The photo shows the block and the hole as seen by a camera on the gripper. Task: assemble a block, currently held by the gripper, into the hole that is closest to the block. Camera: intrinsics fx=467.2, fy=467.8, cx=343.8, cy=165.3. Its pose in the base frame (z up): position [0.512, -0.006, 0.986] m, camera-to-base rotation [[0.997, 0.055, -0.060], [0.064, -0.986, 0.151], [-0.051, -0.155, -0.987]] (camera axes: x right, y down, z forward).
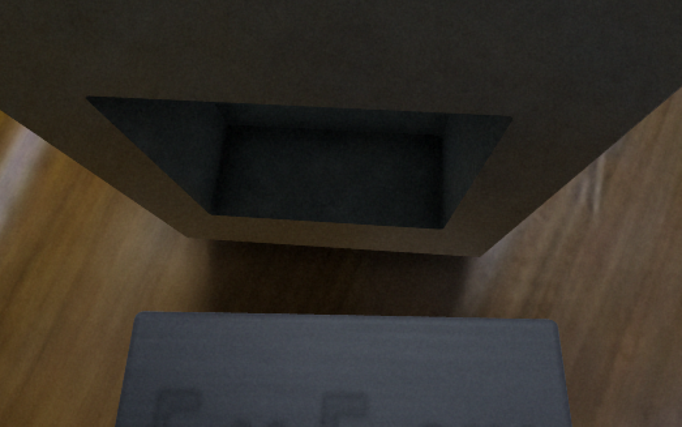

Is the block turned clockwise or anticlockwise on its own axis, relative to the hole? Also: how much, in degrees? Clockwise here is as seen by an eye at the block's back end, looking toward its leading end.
1 degree clockwise

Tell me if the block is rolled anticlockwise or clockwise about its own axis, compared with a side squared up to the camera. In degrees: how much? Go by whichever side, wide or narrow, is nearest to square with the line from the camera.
1 degree anticlockwise

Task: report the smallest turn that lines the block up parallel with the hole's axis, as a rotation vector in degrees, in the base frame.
[0, -1, -3]

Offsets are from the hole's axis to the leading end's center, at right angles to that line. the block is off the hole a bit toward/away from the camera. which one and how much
away, 4.4 mm

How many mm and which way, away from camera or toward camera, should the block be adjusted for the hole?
4.4 mm toward the camera.

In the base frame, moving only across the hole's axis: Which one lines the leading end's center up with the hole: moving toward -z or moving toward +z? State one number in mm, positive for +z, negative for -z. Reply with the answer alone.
4.9

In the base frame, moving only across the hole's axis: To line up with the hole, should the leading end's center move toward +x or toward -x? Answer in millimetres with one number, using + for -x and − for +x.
8.1

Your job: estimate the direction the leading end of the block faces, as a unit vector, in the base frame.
[-0.05, 0.97, -0.23]

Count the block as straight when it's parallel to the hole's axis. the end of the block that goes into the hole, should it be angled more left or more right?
right

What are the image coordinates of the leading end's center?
[347, 326]

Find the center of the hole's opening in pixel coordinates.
[313, 181]

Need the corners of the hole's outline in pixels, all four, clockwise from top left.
[82, 95], [514, 116], [443, 229], [210, 214]

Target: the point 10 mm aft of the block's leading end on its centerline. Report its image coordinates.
[346, 388]

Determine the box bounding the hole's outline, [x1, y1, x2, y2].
[82, 95, 514, 229]

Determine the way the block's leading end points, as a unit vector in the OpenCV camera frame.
[0.02, -0.93, 0.38]

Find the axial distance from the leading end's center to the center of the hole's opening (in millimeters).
25.2

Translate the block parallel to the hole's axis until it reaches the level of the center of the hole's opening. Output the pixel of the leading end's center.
[356, 192]

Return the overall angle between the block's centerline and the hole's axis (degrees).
3
